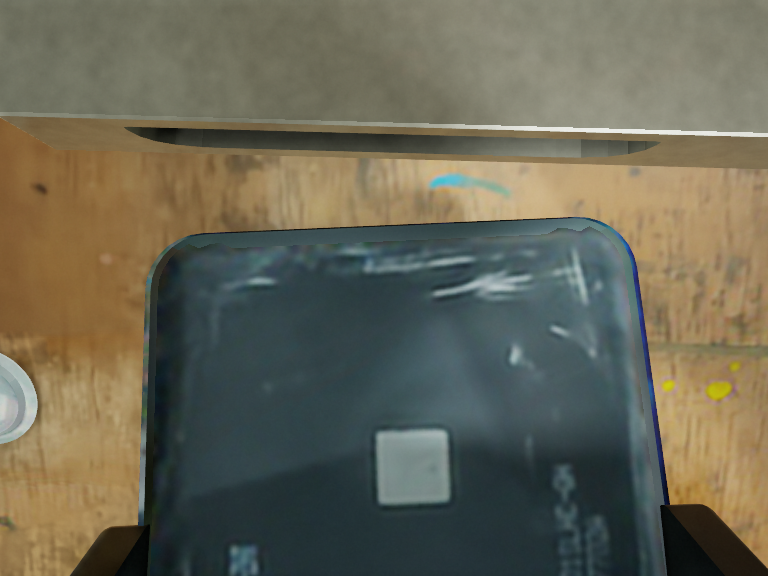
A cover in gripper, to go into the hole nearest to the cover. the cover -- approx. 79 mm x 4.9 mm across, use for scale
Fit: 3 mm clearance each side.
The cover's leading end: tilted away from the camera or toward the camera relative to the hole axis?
Away

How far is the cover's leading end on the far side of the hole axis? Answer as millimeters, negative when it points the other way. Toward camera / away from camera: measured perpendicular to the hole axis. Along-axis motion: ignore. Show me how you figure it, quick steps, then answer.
Leading end at (390, 228), hole at (392, 143)
Gap along the axis ≈ 13.9 mm
Pushed straight in, it lands at (392, 146)
Its miss has a component of 2.6 px away from the camera
Scale that way ≈ 1.7 px/mm
Offset = 2.6 / 1.7 = 1.5 mm
Answer: 1.5

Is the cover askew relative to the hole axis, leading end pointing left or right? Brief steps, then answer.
Leading end at (390, 228)
30 mm back along its center line: (400, 411)
If it were straight, that would be at (385, 411)
The difference has a component of 14.5 px right
At about 6.27 px/mm, that's 14.5 / 6.27 = 2.3 mm
Its rear end leans asin(2.3 / 30) = 4° that way, so its leading end points left
Answer: Left

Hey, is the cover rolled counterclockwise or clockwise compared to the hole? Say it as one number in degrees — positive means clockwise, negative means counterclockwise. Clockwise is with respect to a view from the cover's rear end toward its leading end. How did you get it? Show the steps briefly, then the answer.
Across its leading end, its midline runs from (183, 237) to (593, 219)
Matched to the hole, that would run from (184, 238) to (594, 219)
So it's rolled about 1° clockwise
Answer: 1

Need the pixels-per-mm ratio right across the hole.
6.0

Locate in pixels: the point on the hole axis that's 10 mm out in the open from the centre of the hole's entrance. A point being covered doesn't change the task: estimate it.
(390, 203)

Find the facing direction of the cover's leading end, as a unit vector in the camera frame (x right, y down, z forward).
[-0.05, -0.97, 0.23]
